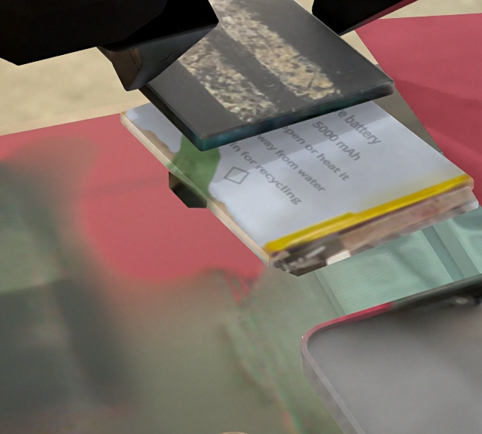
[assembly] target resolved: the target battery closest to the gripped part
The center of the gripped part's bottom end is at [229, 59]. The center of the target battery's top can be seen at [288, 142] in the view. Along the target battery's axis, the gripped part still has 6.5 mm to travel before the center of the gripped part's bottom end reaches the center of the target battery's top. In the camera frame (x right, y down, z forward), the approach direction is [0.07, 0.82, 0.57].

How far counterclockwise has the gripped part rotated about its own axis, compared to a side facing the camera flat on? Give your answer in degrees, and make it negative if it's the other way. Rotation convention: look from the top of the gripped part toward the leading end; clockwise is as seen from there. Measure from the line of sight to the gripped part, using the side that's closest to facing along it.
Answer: 30

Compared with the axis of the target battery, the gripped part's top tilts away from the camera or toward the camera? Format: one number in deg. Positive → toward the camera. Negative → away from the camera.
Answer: 1

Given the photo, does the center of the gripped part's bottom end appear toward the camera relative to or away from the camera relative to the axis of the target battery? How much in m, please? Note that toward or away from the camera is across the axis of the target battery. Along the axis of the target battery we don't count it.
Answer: Away, 0.0345 m

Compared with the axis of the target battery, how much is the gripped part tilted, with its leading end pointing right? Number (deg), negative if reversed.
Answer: -4

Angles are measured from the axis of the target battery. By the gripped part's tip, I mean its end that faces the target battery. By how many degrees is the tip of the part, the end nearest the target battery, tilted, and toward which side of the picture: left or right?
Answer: 4° to the left

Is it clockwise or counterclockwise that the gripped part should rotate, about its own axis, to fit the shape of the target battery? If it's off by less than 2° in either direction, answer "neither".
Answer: neither

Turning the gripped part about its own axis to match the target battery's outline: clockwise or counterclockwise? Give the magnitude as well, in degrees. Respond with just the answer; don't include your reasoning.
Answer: 0°
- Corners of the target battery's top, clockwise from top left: [115, 110], [305, 46], [477, 176], [268, 257]
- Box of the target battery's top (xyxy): [115, 46, 477, 257]
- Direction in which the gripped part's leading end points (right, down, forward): [0.00, 0.81, 0.59]
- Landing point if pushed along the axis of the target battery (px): [231, 79]
